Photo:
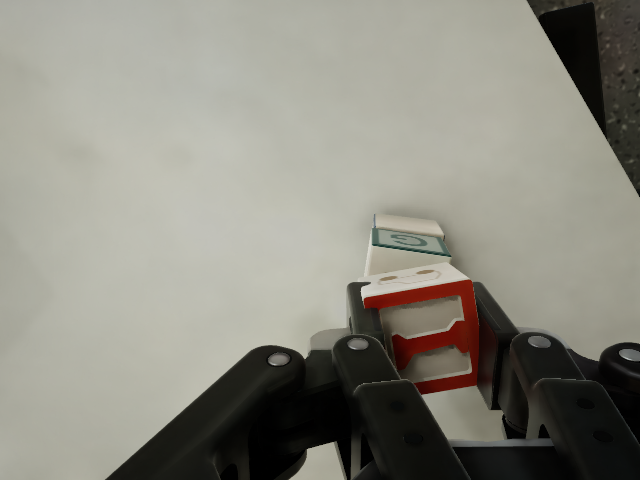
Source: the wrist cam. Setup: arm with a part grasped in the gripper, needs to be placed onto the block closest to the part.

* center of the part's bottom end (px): (409,313)
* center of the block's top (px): (405,288)
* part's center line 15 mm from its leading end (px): (417,326)
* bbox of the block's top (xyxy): [359, 243, 453, 331]
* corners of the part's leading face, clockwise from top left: (356,277), (447,261), (461,349), (372,364)
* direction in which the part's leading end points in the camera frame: [0.01, -0.12, 0.99]
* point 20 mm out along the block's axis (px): (408,307)
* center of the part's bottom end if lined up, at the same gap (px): (410,314)
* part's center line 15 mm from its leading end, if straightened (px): (413,332)
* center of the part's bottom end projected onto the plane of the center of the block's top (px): (404,287)
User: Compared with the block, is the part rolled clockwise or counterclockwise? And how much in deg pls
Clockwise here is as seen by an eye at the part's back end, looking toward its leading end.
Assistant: counterclockwise, 18 deg
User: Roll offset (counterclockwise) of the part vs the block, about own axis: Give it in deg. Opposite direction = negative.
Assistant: 18
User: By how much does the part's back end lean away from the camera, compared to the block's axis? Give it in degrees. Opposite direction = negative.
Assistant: -6
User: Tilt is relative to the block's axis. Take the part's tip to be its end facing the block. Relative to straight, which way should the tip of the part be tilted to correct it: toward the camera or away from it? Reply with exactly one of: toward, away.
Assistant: toward
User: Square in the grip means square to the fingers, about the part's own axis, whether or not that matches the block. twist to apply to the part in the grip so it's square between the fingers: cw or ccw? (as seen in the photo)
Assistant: cw
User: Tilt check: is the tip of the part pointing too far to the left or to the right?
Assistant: left
